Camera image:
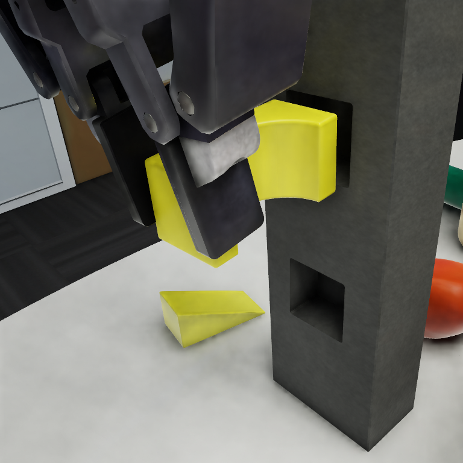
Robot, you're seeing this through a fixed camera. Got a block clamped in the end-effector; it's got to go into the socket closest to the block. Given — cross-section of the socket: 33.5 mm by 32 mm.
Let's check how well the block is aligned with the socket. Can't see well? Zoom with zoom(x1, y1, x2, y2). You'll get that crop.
zoom(120, 0, 390, 270)
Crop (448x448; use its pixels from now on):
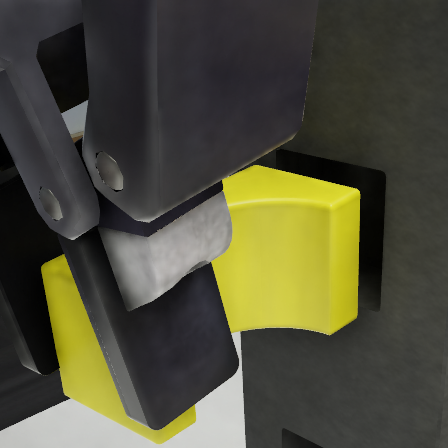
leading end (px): (306, 241)
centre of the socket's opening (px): (326, 230)
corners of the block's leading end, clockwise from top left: (254, 160), (363, 188), (359, 322), (259, 285)
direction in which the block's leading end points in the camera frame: [0.71, -0.44, 0.55]
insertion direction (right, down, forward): [0.75, -0.39, 0.53]
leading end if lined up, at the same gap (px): (306, 239)
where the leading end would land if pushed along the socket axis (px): (326, 232)
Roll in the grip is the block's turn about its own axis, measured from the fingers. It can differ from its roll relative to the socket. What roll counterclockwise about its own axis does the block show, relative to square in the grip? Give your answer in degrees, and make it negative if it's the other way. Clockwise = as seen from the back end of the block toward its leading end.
-8
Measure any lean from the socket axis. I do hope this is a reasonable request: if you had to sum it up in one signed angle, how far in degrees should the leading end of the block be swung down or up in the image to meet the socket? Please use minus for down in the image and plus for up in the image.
-4°
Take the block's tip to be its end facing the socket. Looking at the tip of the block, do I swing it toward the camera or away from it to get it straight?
Toward
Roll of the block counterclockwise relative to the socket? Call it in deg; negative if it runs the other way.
-1
